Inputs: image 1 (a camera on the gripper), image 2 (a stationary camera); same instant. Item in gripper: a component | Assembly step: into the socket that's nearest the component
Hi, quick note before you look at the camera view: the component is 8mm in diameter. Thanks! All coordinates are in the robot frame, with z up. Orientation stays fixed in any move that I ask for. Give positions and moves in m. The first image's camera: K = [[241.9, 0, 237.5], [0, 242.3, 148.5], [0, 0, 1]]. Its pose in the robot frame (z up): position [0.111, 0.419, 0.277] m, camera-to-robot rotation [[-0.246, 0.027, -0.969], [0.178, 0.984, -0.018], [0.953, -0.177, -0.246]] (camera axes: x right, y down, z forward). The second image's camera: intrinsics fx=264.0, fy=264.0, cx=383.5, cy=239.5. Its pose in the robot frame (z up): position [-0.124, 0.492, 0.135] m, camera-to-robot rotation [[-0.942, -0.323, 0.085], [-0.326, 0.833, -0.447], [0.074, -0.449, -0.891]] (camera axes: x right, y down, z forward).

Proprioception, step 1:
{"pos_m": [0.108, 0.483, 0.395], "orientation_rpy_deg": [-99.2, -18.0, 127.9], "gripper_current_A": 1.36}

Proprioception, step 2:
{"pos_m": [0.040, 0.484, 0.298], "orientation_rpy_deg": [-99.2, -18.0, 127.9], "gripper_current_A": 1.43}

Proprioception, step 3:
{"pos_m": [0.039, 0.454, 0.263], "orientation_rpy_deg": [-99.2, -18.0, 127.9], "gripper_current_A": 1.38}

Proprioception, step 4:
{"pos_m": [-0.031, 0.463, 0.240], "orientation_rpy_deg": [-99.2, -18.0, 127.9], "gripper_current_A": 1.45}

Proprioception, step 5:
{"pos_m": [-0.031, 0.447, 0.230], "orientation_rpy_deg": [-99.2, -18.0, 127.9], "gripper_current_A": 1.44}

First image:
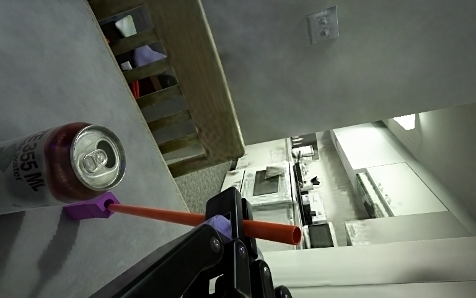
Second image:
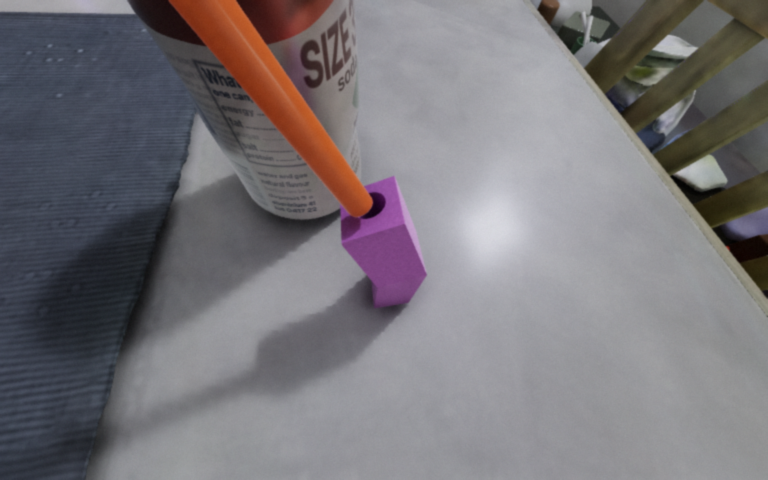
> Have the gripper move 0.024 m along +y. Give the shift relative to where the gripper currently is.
[0.000, 0.024, 0.000]
